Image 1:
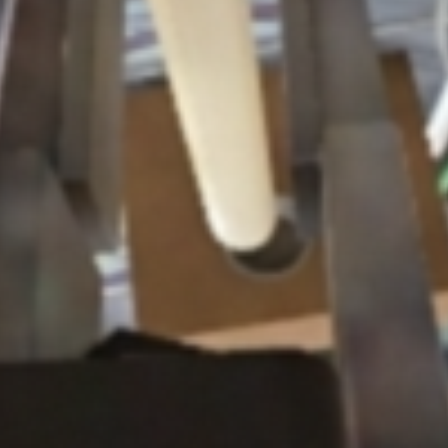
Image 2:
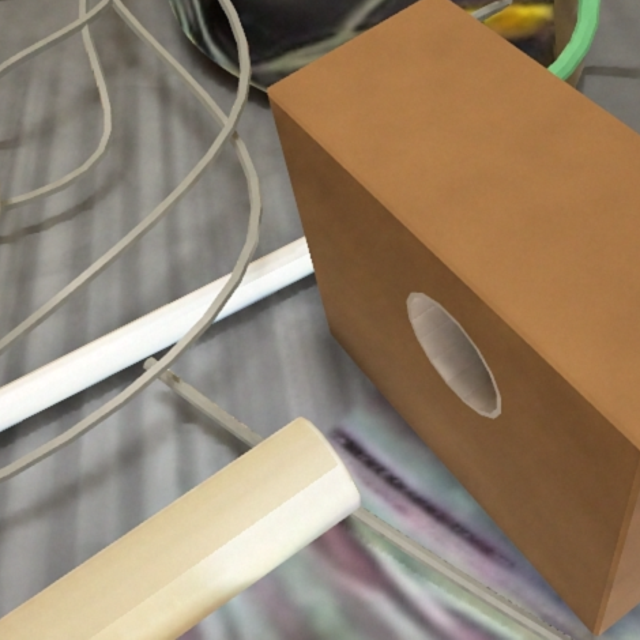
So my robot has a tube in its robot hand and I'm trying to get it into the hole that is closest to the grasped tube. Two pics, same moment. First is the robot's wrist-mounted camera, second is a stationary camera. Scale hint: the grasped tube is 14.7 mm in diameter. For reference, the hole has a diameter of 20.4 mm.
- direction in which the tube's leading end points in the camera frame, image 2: [0.82, -0.53, 0.23]
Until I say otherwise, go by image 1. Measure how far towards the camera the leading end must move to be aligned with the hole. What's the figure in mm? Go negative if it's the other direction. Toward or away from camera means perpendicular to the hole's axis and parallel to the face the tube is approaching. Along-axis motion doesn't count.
-4
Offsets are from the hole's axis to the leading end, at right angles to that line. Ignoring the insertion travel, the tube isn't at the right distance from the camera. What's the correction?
Move it farther from the camera.
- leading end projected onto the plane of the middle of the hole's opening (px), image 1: (250, 254)
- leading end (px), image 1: (243, 219)
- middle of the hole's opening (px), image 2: (452, 355)
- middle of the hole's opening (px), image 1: (267, 235)
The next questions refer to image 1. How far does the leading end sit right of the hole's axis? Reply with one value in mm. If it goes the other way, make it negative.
-5
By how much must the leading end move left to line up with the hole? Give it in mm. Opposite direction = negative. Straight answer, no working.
-5
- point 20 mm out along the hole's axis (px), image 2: (344, 430)
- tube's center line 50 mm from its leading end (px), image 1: (224, 126)
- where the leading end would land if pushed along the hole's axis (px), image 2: (472, 362)
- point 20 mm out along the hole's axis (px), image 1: (263, 206)
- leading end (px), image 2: (332, 459)
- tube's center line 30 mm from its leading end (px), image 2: (145, 590)
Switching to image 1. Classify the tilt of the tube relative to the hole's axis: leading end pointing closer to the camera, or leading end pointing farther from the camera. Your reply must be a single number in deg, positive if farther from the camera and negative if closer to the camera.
+0.2
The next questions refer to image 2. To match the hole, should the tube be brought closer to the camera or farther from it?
Farther
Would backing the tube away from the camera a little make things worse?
No
